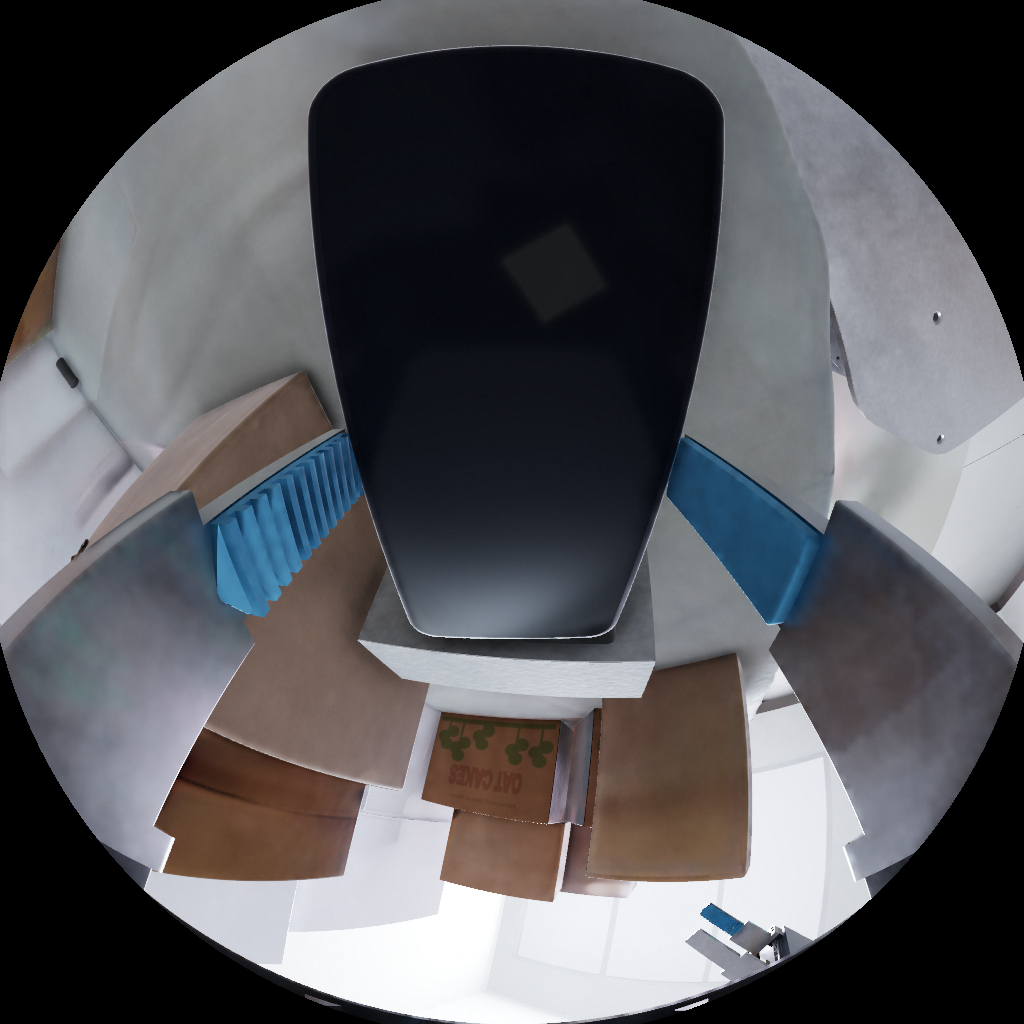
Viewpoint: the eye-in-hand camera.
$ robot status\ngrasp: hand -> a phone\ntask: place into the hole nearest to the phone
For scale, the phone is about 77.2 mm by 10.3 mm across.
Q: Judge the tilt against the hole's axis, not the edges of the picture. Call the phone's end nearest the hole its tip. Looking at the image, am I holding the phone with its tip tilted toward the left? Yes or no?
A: Yes

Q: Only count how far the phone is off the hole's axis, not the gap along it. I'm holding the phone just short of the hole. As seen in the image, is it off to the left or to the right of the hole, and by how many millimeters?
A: To the left, 1.9 mm

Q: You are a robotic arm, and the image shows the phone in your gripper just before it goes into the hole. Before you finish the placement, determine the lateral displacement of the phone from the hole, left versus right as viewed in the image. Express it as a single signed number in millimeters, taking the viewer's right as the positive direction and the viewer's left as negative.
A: -1.9 mm

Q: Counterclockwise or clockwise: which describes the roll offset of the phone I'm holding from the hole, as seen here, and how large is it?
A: Counterclockwise, 9°.

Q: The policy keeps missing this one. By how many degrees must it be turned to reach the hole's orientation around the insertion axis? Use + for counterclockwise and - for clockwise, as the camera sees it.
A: -9°

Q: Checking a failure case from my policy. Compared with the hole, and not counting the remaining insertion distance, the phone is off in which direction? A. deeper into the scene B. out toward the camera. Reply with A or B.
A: B

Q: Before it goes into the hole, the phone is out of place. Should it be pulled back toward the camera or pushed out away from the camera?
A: Pushed out

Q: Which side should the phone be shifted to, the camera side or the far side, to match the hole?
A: The far side, 4.6 mm.
